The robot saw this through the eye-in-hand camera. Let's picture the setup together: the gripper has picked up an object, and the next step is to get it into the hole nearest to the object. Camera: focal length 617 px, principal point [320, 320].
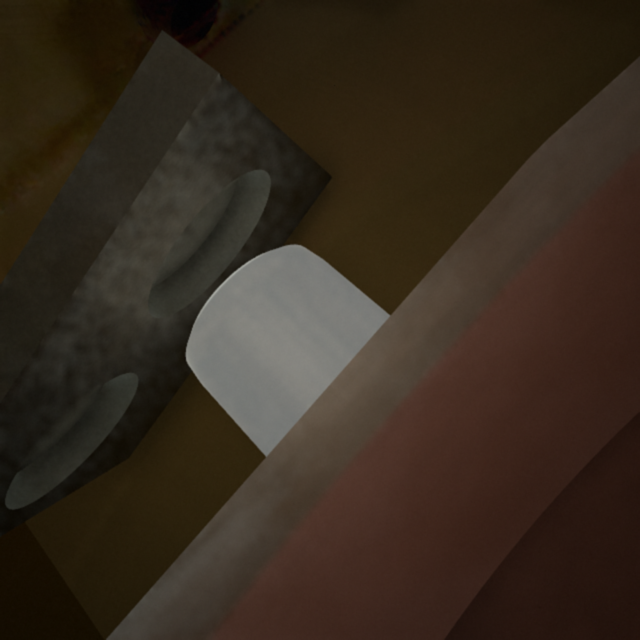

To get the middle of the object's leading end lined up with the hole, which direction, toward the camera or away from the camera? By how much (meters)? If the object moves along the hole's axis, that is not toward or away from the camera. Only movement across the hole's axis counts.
toward, 0.0098 m
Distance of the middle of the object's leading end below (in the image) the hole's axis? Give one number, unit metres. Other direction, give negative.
0.0072
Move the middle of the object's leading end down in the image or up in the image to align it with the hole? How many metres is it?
up, 0.0072 m
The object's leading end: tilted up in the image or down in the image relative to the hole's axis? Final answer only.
up
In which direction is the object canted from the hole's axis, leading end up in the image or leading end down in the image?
up
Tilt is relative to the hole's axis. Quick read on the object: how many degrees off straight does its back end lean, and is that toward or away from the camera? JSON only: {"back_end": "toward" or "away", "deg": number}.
{"back_end": "toward", "deg": 12}
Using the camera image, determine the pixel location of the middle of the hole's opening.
[212, 246]
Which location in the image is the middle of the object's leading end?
[244, 303]
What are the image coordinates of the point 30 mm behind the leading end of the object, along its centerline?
[314, 371]
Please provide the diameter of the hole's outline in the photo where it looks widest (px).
184 px
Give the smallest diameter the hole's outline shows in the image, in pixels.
57 px
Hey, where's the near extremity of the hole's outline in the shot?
[188, 224]
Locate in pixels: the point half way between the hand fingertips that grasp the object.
[379, 430]
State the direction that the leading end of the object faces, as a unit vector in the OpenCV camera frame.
[-0.70, -0.65, 0.30]
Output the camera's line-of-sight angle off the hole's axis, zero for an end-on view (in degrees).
73°
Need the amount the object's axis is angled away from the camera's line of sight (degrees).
67°
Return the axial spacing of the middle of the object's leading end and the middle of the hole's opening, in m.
0.0153 m
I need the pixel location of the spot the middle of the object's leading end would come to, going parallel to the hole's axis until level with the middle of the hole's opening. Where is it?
[205, 271]
